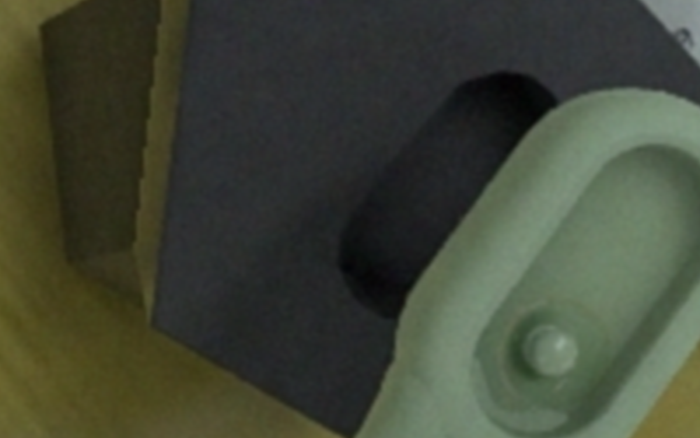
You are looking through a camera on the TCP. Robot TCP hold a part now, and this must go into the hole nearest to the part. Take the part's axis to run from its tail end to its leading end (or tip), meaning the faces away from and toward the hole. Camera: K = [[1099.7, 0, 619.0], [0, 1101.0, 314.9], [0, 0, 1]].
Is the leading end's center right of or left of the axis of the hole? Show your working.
Leading end at (526, 256), hole at (459, 201)
Gap along the axis ≈ 27.7 mm
Pushed straight in, it lands at (477, 208)
Its miss has a component of 18.0 px right
Scale that way ≈ 4.73 px/mm
Offset = 18.0 / 4.73 = 3.8 mm
=> right

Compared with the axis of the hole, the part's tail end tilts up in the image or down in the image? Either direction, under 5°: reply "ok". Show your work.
Leading end at (526, 256)
30 mm back along its center line: (578, 283)
If it were straight, that would be at (592, 321)
The difference has a component of 38.2 px up in the image
At about 5.6 px/mm, that's 38.2 / 5.6 = 6.8 mm
Its tail end leans asin(6.8 / 30) = 13° that way, so its leading end points down in the image
=> up

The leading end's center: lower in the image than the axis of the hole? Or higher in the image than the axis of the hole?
lower

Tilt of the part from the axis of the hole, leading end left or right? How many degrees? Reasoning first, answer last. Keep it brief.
Leading end at (526, 256)
30 mm back along its center line: (578, 283)
If it were straight, that would be at (592, 321)
The difference has a component of 12.4 px left
At about 5.78 px/mm, that's 12.4 / 5.78 = 2.1 mm
Its tail end leans asin(2.1 / 30) = 4° that way, so its leading end points right
=> 4° right
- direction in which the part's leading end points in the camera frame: [-0.35, -0.20, 0.92]
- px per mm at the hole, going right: 4.8
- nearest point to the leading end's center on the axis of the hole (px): (506, 248)
